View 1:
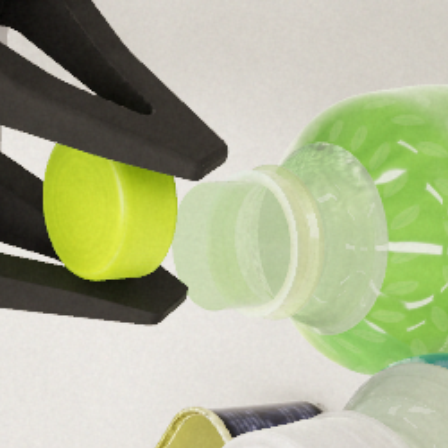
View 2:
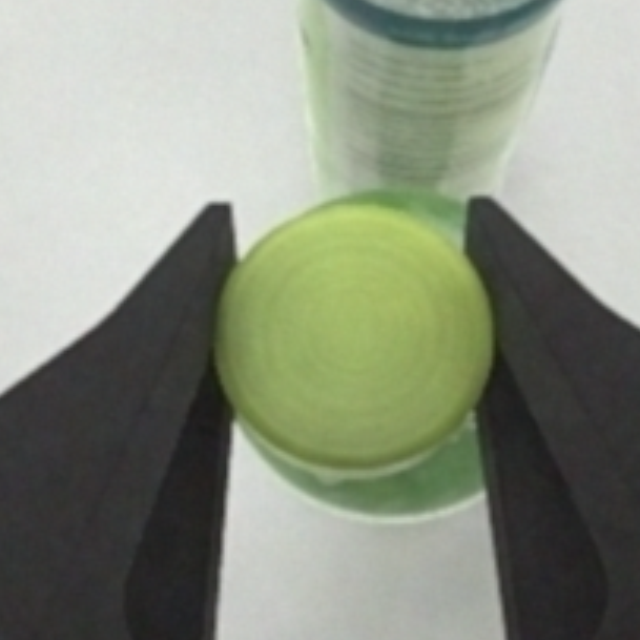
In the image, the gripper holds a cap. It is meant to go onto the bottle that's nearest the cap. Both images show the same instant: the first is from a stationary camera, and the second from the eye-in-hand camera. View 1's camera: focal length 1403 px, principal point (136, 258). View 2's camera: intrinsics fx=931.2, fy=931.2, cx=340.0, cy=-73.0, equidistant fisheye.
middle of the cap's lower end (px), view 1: (131, 199)
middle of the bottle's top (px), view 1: (208, 246)
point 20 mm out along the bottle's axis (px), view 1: (123, 253)
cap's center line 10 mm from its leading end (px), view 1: (88, 203)
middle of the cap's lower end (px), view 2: (354, 351)
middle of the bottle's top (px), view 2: (400, 299)
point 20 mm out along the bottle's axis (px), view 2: (407, 263)
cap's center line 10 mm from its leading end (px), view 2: (353, 334)
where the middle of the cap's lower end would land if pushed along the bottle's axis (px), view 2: (354, 367)
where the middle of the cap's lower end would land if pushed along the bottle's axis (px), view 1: (192, 196)
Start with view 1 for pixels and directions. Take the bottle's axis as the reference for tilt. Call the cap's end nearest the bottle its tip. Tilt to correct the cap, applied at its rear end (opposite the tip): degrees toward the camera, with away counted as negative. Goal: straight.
-2°
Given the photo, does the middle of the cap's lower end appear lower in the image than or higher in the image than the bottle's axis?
higher
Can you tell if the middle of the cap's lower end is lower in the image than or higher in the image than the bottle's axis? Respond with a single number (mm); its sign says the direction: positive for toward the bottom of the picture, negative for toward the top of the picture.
-10.2
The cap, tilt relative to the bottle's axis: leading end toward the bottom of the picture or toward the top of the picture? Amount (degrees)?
1° up
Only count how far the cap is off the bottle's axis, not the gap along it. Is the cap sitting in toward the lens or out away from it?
out
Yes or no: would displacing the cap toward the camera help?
Yes
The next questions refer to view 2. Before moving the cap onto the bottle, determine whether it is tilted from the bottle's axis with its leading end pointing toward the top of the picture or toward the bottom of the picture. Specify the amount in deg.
2° down
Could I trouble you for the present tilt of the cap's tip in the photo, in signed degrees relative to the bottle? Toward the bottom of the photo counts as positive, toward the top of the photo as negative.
+2°
